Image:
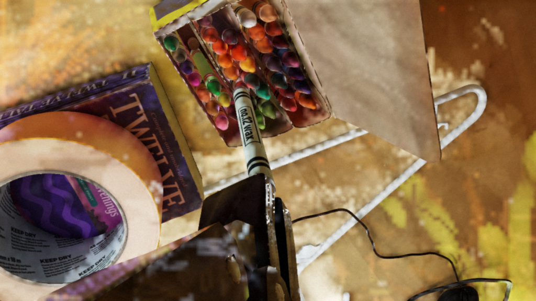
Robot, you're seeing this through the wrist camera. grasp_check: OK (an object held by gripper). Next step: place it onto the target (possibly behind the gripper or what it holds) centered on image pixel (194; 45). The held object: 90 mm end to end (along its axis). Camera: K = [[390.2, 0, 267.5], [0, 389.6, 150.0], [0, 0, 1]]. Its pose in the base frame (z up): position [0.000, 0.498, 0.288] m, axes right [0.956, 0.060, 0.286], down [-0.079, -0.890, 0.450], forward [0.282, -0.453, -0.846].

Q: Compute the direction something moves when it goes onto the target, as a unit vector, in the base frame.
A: [0.00, 0.00, -1.00]
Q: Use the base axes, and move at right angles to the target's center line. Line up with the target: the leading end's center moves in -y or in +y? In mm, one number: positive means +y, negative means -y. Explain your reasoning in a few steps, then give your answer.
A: Move right ≈ -10.4 mm, along [1.00, 0.06, 0.00]
Move down in the image ≈ -2.7 mm, along [0.06, -1.00, 0.00]
y: -10.4 × 0.06 + -2.7 × -1.0 = 2.1 mm
Answer: 2.1
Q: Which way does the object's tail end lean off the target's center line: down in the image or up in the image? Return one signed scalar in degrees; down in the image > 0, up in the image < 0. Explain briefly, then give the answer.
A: Leading end at (240, 92)
50 mm back along its center line: (252, 142)
If it were straight, that would be at (270, 134)
The difference has a component of 6.6 px down in the image
At about 2.32 px/mm, that's 6.6 / 2.32 = 2.8 mm
Its tail end leans asin(2.8 / 50) = 3° that way, so its leading end points up in the image
Answer: 3
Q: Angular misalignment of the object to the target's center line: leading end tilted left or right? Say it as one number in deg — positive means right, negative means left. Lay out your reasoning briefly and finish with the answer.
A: Leading end at (240, 92)
50 mm back along its center line: (252, 142)
If it were straight, that would be at (270, 134)
The difference has a component of 17.4 px left
At about 2.52 px/mm, that's 17.4 / 2.52 = 6.9 mm
Its tail end leans asin(6.9 / 50) = 8° that way, so its leading end points right
Answer: 8
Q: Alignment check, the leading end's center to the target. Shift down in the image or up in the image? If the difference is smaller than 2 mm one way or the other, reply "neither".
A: Up
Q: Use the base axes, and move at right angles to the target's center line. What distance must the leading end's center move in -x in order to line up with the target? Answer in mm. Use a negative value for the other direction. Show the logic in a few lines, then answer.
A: Move right ≈ -10.4 mm, along [1.00, 0.06, 0.00]
Move down in the image ≈ -2.7 mm, along [0.06, -1.00, 0.00]
x: -10.4 × 1.0 + -2.7 × 0.06 = -10.6 mm
Answer: 10.6
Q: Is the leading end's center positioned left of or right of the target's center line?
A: Right
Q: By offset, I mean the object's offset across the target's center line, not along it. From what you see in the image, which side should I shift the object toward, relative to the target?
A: The left
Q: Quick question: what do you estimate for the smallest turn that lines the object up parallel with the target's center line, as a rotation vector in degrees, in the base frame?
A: [-4, 8, 0]
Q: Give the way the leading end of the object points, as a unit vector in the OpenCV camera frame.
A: [-0.15, -0.51, 0.84]
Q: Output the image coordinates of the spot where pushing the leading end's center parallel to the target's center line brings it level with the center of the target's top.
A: (209, 47)
